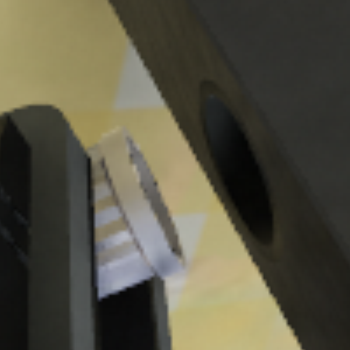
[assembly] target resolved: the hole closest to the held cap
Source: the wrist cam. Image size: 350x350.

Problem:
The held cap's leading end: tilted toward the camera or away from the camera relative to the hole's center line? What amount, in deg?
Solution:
15 degrees toward
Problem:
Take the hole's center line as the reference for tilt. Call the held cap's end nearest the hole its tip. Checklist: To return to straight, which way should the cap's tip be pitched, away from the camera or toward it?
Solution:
The tip should be pitched 15° away from the camera.
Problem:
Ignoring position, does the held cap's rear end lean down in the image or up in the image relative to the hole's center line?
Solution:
down
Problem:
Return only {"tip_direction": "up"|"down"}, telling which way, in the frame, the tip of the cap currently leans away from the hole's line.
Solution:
{"tip_direction": "up"}
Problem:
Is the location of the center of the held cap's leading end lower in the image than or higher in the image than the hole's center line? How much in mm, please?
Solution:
0.6 mm higher
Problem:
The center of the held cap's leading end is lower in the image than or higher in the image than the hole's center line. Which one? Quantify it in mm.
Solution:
0.6 mm higher
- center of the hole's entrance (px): (238, 171)
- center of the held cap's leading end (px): (154, 197)
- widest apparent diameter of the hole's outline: 162 px
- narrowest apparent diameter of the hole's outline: 38 px
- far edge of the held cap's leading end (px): (161, 193)
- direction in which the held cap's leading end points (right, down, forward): [0.90, -0.41, -0.14]
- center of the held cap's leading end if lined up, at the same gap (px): (154, 203)
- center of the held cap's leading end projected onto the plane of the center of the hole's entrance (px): (239, 164)
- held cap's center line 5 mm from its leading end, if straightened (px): (112, 213)
